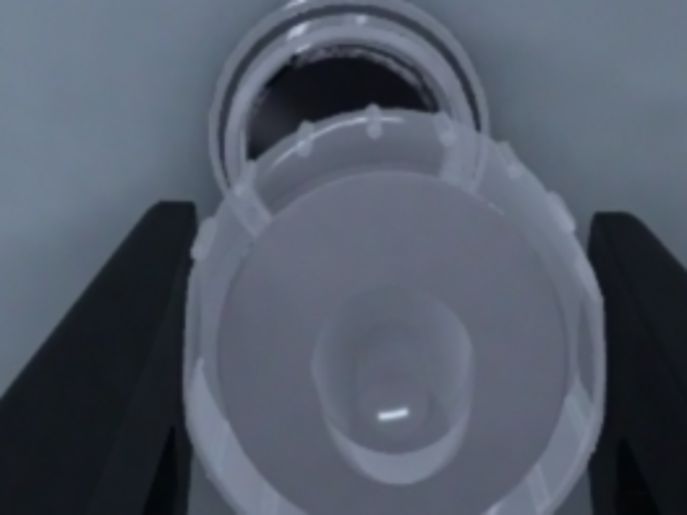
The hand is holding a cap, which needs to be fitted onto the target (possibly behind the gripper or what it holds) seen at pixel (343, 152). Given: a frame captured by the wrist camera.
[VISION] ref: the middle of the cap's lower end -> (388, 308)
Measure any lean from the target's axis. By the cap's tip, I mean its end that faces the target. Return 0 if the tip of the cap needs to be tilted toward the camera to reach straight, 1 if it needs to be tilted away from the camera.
0
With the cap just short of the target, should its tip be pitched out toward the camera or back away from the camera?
Out toward the camera
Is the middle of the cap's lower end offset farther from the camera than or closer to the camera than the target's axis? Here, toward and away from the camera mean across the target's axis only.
farther
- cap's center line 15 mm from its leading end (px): (394, 380)
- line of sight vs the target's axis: 17 degrees
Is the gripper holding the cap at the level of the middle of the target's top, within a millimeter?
no
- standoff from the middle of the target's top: 36 mm
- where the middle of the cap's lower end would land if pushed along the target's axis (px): (369, 164)
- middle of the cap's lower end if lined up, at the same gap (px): (353, 292)
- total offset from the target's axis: 3 mm
